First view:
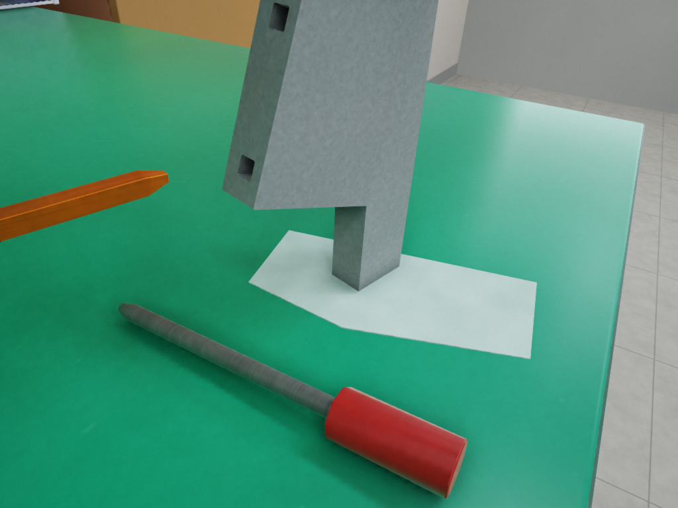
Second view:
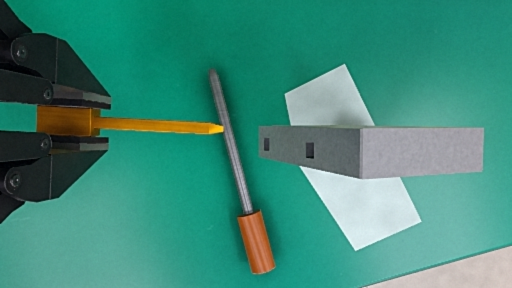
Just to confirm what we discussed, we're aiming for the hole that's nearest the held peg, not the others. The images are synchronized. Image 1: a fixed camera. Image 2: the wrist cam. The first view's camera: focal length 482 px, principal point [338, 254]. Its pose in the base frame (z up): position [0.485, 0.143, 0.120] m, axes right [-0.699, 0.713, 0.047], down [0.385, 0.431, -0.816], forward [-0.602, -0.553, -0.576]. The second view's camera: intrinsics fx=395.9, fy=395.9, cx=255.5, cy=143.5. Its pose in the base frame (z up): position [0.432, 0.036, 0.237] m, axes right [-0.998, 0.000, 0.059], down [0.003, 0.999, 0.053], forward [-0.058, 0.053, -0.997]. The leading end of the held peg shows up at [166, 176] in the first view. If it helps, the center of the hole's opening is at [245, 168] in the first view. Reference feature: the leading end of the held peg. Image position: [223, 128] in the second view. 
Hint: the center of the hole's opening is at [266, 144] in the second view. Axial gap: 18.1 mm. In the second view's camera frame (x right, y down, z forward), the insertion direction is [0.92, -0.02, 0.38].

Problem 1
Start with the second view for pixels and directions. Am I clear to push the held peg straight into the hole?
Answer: No. Swing the held peg's rear end 4° down in the image and 19° towards the camera, pivoting on its leading end. Move the held peg 7.0 mm down in the image and 4.9 mm towards the camera. Then slide it straight in.
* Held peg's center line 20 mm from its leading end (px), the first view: [82, 200]
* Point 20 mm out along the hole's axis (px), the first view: [177, 165]
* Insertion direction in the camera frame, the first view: [0.65, -0.10, 0.76]
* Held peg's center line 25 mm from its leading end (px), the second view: [165, 125]
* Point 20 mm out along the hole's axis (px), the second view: [223, 145]
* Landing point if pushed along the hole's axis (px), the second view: [262, 128]
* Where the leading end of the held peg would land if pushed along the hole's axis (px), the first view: [227, 177]
